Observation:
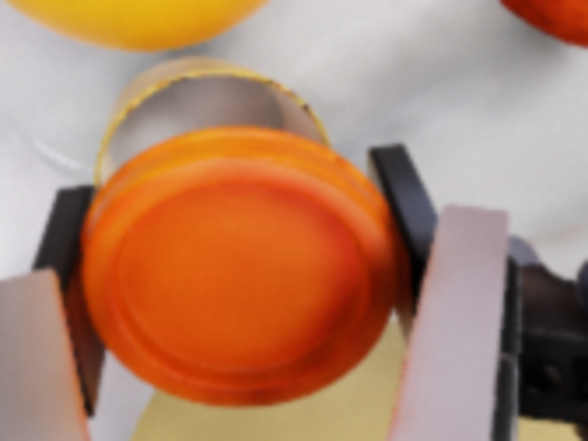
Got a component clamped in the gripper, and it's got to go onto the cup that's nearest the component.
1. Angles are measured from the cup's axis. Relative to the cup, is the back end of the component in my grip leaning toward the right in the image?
No
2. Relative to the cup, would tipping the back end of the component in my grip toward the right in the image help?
Yes
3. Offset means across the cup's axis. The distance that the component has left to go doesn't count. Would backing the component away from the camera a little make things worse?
Yes
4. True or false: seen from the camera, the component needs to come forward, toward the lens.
True
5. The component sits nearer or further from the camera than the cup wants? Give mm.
Further, 4.6 mm.
